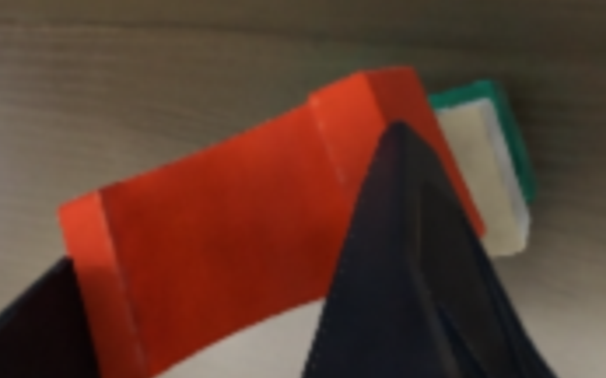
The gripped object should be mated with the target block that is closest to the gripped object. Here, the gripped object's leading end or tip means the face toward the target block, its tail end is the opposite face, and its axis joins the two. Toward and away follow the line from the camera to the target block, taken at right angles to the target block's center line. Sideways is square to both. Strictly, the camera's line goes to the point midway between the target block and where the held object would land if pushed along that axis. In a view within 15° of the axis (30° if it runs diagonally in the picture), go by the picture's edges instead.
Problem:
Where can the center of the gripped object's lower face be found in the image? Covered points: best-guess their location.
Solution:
(300,202)
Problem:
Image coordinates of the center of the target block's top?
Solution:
(358,206)
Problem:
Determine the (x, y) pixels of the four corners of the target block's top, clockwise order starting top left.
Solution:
(217,166), (479,99), (529,253), (246,306)
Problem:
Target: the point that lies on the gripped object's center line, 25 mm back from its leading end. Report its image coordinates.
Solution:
(236,230)
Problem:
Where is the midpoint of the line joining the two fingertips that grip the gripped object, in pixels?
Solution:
(230,207)
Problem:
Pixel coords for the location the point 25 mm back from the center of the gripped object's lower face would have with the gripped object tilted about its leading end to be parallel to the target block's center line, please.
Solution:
(246,225)
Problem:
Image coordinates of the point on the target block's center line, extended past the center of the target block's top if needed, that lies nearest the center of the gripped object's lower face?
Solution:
(321,227)
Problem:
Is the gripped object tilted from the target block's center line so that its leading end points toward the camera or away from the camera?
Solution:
toward
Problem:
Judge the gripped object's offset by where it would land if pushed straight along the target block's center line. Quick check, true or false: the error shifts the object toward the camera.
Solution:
False
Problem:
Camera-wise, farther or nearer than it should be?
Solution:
Farther
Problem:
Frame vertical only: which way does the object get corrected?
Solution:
Toward the bottom
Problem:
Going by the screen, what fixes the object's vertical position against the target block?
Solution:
Bring it lower
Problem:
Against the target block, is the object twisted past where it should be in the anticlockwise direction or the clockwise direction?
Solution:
anticlockwise
